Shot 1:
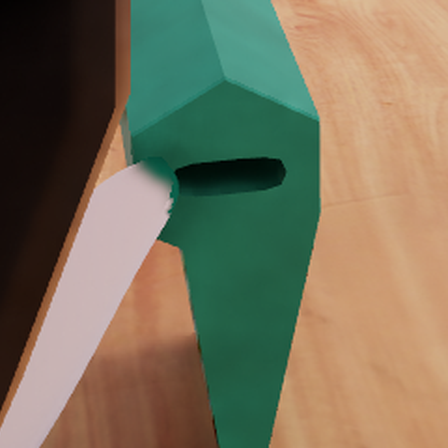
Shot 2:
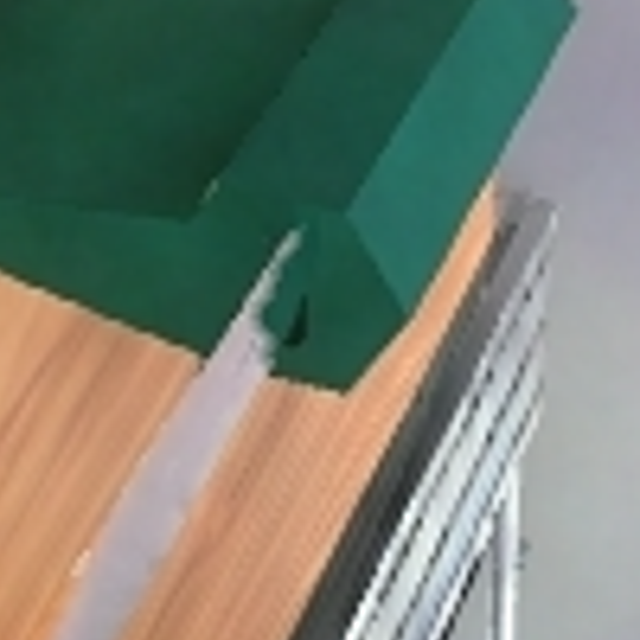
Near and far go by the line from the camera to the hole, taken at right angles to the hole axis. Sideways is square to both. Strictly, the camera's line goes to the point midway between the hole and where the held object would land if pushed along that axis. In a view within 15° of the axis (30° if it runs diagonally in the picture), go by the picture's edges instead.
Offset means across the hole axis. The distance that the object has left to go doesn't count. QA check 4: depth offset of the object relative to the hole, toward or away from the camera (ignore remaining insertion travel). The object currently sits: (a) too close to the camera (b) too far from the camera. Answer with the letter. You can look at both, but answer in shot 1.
a

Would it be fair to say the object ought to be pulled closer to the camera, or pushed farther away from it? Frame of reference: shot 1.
pushed

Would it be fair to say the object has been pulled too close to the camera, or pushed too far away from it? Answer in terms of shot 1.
pulled

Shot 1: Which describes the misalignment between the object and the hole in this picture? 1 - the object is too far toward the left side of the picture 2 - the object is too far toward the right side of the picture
1

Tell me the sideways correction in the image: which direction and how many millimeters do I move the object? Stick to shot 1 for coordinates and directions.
Right, 8.3 mm

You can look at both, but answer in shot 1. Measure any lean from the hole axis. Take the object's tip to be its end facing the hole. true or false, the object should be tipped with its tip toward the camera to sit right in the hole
true

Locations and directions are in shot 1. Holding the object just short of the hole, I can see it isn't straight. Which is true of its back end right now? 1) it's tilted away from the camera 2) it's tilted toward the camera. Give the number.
2

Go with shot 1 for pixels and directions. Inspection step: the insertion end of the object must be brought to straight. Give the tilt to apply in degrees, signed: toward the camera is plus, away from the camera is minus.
11°

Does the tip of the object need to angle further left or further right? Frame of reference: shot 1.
Further left
